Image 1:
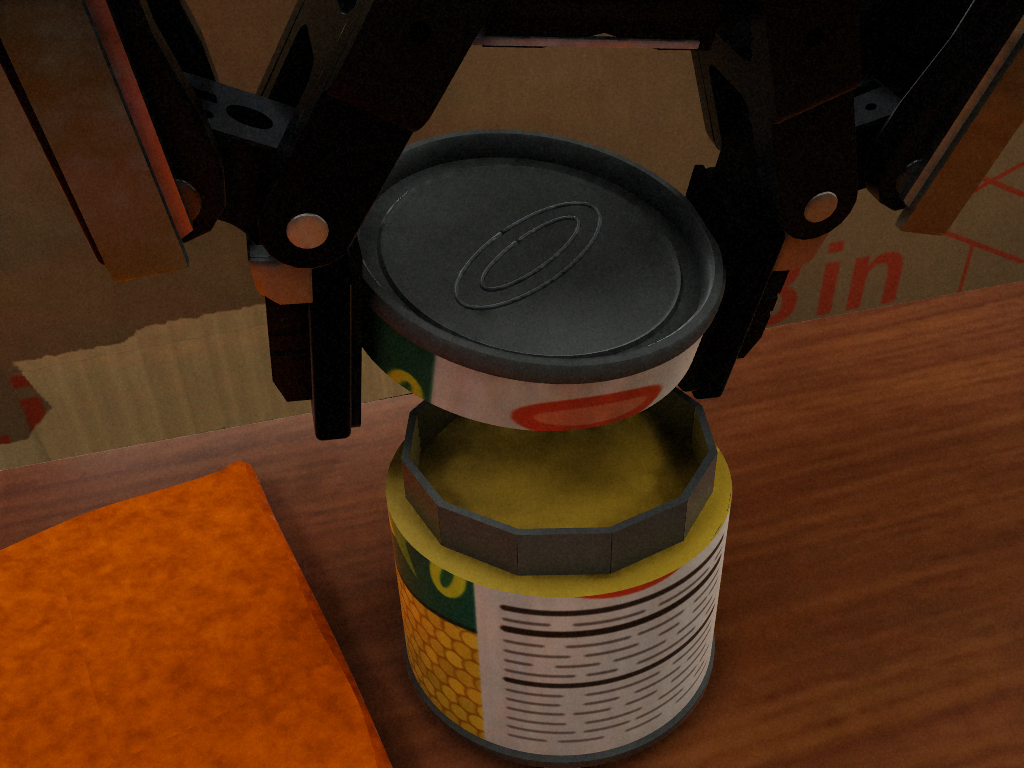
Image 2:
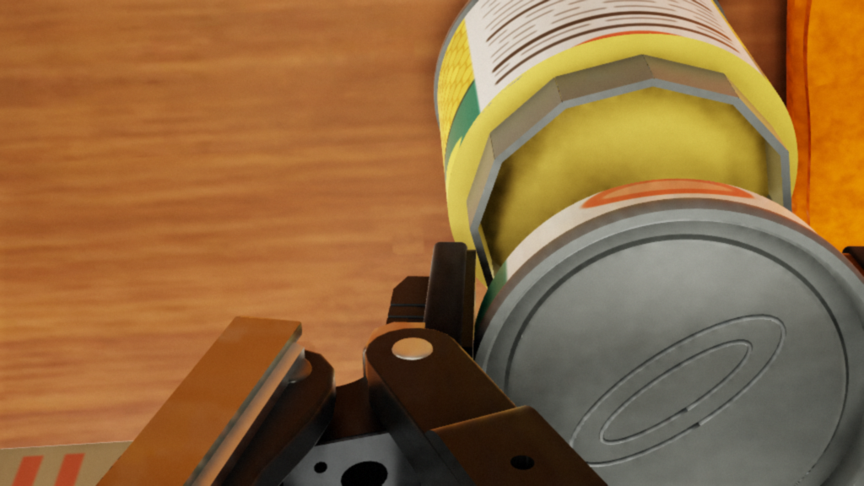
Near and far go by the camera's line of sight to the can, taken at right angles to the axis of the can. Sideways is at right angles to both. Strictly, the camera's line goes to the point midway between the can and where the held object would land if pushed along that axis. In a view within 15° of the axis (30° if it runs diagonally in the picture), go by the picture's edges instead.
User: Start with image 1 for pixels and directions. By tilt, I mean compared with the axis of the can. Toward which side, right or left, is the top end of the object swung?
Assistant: right
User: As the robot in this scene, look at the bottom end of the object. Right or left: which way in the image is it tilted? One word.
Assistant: left
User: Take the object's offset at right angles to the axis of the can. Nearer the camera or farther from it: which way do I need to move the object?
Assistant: Nearer the camera.
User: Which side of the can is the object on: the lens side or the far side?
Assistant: the far side
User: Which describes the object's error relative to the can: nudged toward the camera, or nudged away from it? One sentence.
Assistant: It's nudged away from the camera.
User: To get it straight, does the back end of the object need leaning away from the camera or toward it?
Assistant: Away from the camera
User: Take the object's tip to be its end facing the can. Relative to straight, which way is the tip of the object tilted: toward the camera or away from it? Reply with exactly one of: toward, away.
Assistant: away
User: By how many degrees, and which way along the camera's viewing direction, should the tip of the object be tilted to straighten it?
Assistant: 14° toward the camera
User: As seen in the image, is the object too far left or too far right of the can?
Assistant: Too far left
